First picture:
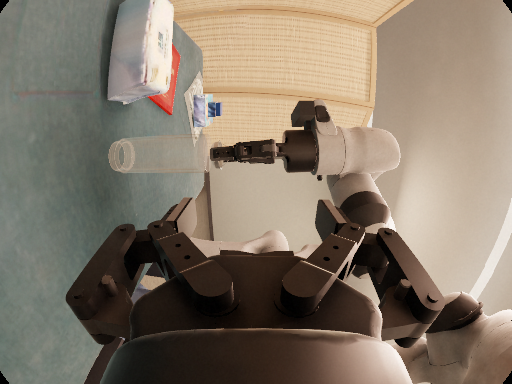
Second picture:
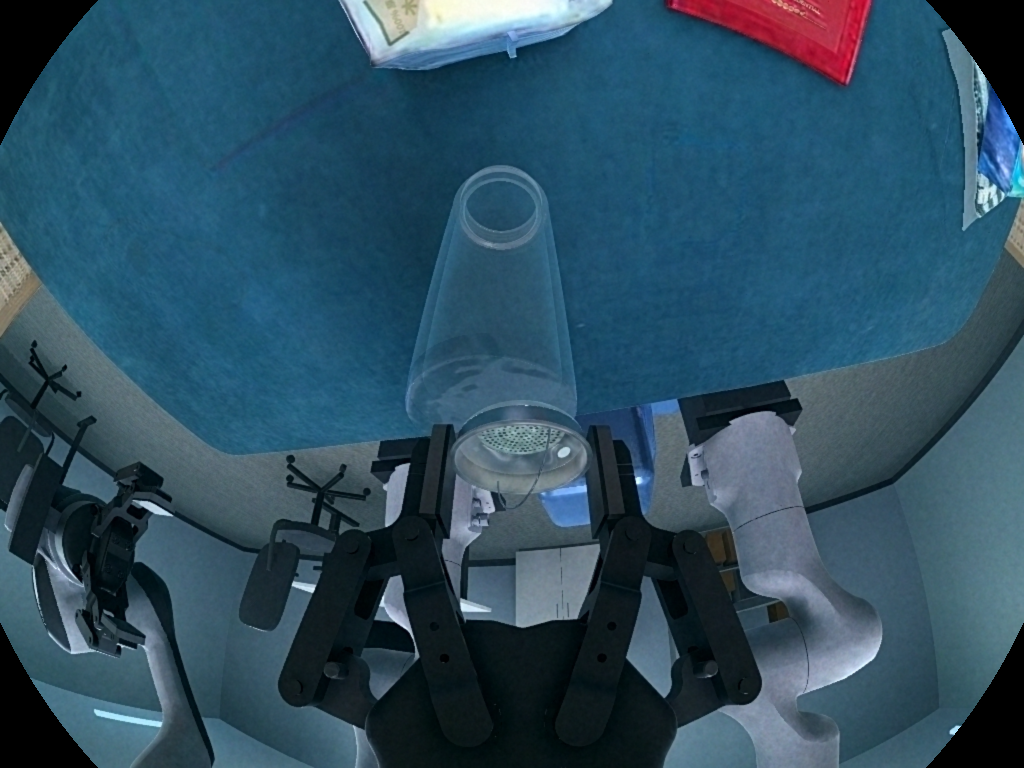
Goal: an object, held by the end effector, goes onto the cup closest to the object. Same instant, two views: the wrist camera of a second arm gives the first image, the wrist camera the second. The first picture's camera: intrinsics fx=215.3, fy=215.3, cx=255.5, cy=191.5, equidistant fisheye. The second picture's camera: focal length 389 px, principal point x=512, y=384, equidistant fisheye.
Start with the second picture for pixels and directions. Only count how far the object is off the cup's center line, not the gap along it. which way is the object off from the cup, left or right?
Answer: right
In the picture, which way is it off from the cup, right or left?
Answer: right
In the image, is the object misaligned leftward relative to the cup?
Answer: No
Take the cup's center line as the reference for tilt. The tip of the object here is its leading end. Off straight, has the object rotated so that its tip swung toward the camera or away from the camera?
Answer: Away from the camera
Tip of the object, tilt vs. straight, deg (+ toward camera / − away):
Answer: -3°
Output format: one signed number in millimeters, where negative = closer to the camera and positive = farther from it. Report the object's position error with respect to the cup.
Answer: 3
